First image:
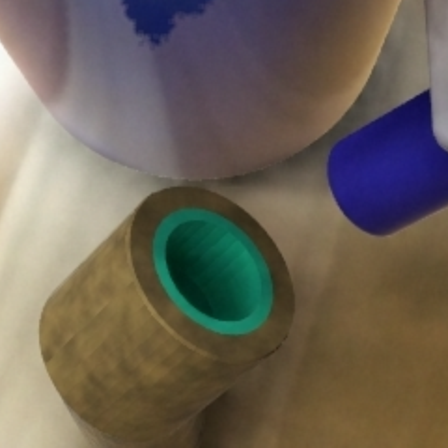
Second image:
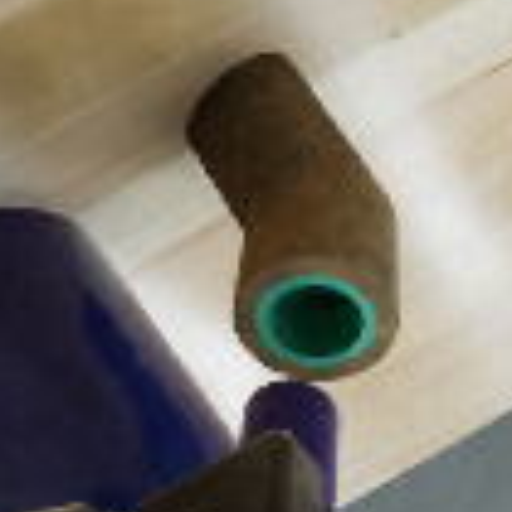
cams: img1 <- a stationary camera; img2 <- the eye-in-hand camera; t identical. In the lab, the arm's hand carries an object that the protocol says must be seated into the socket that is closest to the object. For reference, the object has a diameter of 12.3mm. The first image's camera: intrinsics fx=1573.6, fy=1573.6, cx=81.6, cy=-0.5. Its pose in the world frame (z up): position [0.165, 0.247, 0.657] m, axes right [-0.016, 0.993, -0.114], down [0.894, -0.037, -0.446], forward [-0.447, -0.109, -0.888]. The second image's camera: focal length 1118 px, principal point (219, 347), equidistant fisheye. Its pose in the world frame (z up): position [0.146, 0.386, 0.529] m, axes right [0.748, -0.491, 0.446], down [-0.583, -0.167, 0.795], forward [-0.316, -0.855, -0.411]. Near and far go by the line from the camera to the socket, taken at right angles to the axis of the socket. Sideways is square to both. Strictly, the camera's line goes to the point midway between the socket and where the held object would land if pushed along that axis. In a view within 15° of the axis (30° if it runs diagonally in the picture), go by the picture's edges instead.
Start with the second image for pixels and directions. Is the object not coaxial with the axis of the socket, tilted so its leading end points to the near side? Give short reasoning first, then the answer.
Leading end at (291, 416)
10 mm back along its center line: (286, 464)
If it were straight, that would be at (286, 474)
The difference has a component of 9.1 px to the near side
At about 5.39 px/mm, that's 9.1 / 5.39 = 1.7 mm
Its back end leans asin(1.7 / 10) = 10° that way, so its leading end points to the far side
Answer: No
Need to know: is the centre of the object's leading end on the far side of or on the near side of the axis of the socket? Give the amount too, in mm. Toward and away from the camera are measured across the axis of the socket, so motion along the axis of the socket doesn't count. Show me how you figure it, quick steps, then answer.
The second image: leading end at (291, 416), socket at (315, 322)
The first image: leading end at (363, 189), socket at (213, 270)
Let g be the gap along the axis, d the offset away from the second image's camera, and s the offset to the right in the second image
s ≈ -2.2 mm
In the second image it looks 12.3 mm out along the axis: 0.66 g + 0.75 d + 0.01 s = 12.3
In the first image it looks 4.6 mm across the axis (down is positive): -0.99 d + 0.11 s = 4.6
Solving: g = 24.2 mm, d = -4.9 mm
Answer: 4.9 mm to the near side
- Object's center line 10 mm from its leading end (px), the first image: (427, 154)
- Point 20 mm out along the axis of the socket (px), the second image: (308, 419)
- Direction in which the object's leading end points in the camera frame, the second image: [0.11, -0.54, 0.83]
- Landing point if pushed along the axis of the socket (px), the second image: (302, 296)
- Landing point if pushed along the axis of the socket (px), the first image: (249, 287)
